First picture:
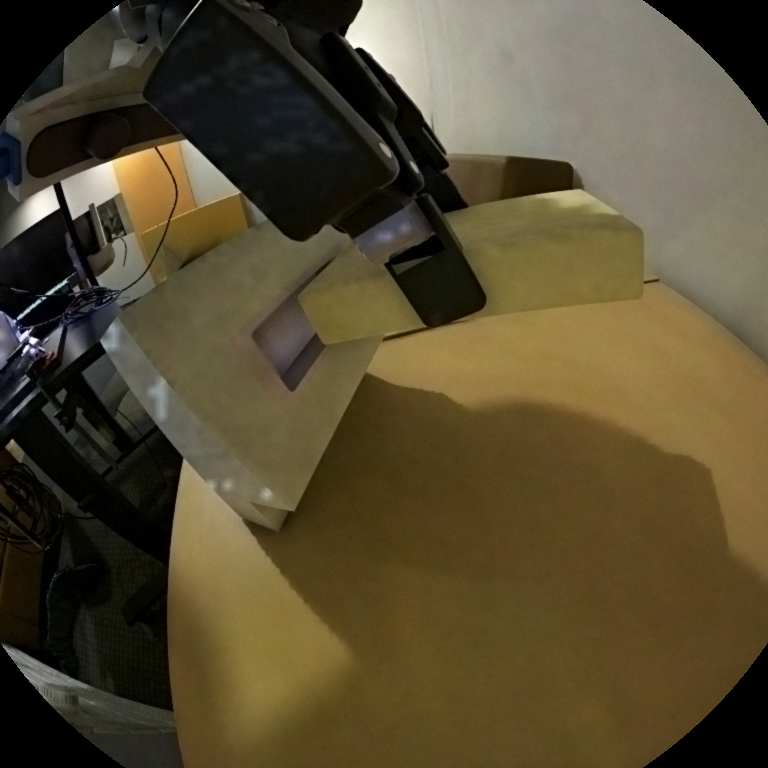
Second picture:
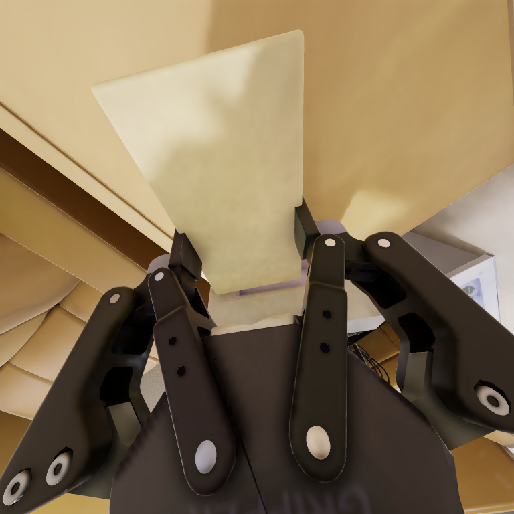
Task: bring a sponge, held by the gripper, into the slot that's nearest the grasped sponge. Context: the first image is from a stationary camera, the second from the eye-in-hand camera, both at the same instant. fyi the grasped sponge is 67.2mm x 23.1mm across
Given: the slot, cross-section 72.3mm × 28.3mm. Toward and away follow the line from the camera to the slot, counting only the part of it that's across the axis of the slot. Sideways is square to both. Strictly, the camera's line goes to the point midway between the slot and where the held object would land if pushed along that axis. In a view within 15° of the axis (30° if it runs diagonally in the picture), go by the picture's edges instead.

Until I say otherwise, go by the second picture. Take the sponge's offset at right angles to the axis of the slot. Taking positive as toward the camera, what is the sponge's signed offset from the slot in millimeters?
+4.5 mm
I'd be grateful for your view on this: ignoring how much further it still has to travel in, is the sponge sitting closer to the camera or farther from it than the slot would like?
closer
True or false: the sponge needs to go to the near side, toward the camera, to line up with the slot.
False
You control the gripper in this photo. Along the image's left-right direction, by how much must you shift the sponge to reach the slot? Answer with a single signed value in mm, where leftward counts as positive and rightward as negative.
-15.6 mm
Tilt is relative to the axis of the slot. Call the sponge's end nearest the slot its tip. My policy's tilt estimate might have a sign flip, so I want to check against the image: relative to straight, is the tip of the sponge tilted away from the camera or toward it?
The tip is tilted toward the camera.
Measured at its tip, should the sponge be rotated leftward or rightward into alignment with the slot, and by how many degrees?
Leftward, 1.5°
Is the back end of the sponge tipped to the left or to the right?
left
